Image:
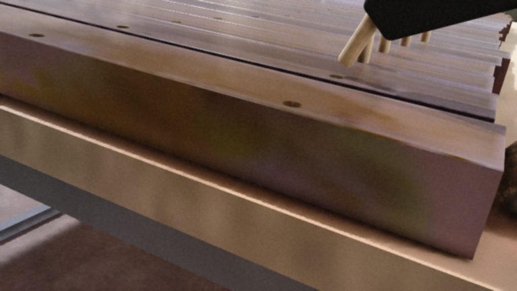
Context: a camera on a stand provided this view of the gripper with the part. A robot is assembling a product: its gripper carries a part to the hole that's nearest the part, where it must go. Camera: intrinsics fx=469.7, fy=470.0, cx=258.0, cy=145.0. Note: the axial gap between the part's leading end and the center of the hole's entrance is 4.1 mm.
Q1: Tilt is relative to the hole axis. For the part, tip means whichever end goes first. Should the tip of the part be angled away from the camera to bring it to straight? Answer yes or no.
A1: no

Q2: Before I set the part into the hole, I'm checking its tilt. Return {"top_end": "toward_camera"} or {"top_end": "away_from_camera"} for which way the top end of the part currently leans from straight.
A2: {"top_end": "toward_camera"}

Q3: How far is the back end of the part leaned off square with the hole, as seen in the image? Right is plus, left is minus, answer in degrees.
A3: 22°

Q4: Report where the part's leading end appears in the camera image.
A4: [343, 63]

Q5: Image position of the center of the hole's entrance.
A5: [336, 76]

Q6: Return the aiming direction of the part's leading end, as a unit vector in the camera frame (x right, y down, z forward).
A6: [-0.44, 0.72, 0.54]

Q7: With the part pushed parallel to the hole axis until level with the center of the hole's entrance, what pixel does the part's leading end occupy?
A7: [341, 75]
